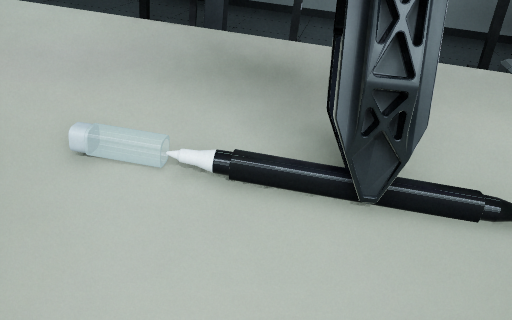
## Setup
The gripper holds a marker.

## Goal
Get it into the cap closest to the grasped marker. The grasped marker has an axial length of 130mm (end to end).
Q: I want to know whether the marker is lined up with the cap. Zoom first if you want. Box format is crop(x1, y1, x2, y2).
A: crop(130, 110, 230, 210)
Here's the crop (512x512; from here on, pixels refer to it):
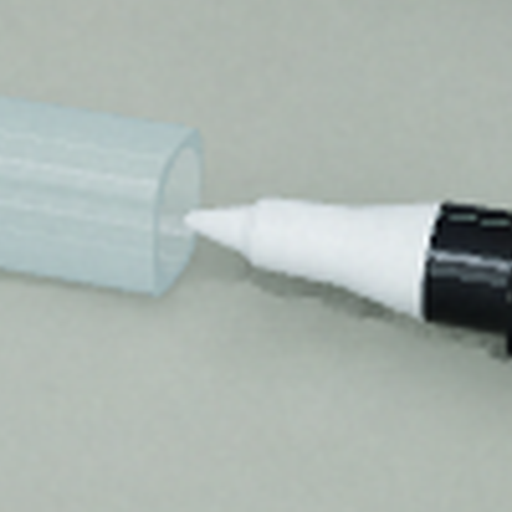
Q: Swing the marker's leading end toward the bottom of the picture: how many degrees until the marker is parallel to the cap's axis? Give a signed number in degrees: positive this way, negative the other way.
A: 0
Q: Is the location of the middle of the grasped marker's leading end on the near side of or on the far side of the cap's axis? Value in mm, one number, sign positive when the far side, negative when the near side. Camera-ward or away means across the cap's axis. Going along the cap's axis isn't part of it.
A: 0
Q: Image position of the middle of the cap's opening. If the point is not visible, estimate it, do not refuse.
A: [178, 211]
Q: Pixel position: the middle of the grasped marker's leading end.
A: [184, 218]
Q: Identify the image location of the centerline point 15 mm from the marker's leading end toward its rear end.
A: [399, 256]
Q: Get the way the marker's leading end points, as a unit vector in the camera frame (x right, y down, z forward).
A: [-0.98, -0.17, 0.07]
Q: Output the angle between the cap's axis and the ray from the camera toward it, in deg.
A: 74
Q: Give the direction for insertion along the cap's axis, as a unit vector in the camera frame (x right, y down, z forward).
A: [-0.98, -0.16, 0.09]
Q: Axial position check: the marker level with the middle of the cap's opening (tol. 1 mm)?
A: yes
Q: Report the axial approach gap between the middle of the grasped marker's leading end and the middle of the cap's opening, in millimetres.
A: 0
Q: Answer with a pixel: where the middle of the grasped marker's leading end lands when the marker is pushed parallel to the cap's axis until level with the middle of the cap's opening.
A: [177, 217]
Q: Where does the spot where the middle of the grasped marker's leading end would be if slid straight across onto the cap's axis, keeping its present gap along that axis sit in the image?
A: [185, 212]
